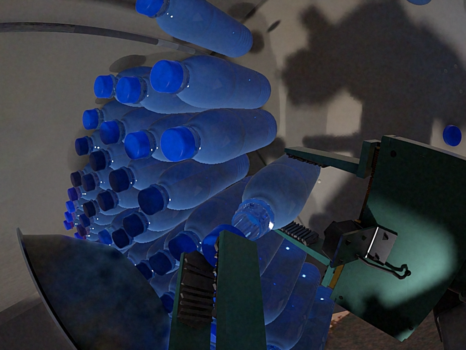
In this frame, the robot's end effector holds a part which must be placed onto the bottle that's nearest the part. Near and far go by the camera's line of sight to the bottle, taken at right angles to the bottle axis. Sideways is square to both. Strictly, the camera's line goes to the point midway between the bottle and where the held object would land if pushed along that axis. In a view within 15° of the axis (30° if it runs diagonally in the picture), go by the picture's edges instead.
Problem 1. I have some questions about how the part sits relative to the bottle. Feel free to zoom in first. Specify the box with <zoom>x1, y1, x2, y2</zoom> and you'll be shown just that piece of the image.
<zoom>180, 190, 280, 290</zoom>
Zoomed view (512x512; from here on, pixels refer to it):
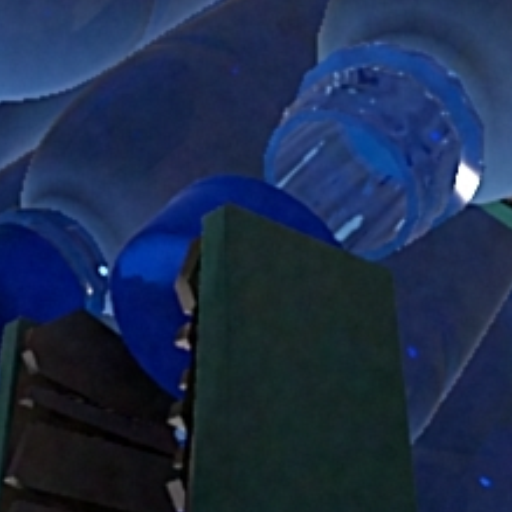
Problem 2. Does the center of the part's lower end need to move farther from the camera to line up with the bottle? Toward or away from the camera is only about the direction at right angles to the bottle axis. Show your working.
Leading end at (257, 275), bottle at (338, 187)
Gap along the axis ≈ 20.2 mm
Pushed straight on, it lands at (327, 203)
Its miss has a component of 19.3 px farther from the camera
Scale that way ≈ 5.49 px/mm
Offset = 19.3 / 5.49 = 3.5 mm
Answer: no
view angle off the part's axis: 46°
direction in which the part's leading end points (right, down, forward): [0.49, -0.27, 0.83]
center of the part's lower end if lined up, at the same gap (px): (267, 258)
